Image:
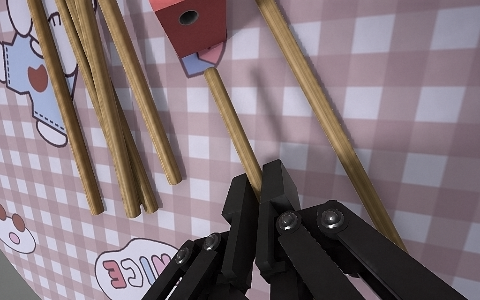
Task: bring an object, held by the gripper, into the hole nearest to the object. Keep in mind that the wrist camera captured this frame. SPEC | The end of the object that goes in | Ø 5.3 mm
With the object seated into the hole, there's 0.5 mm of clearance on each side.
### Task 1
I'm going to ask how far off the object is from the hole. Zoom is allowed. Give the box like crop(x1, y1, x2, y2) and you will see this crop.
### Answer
crop(120, 0, 300, 180)
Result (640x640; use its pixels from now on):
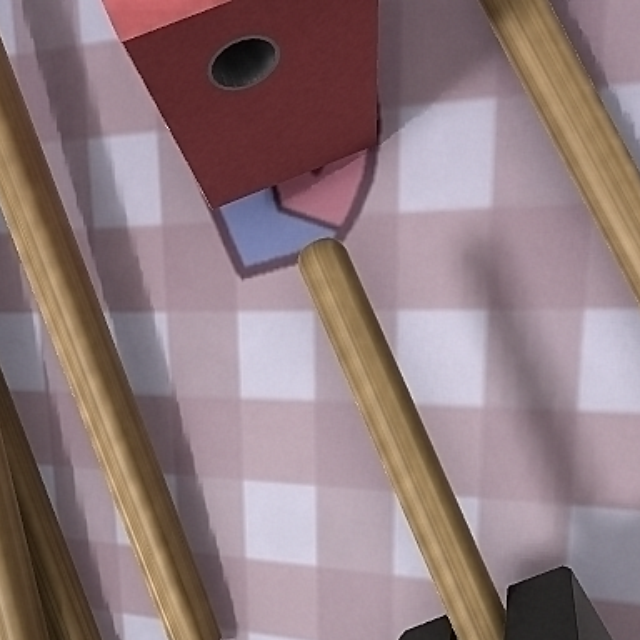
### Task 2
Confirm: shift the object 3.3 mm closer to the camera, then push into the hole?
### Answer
Yes. It's already straight, so go ahead.
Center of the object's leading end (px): [317, 246]
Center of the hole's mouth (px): [244, 64]
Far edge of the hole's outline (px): [252, 83]
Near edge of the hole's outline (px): [235, 42]
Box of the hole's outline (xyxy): [211, 38, 276, 87]
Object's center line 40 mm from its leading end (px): [474, 608]
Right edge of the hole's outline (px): [275, 50]
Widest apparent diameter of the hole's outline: 68 px
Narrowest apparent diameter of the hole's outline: 44 px
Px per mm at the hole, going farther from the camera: 6.9
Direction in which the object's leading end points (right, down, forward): [-0.40, -0.91, -0.08]
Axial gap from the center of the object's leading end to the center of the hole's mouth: 16.8 mm
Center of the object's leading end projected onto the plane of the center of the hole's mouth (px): [248, 85]
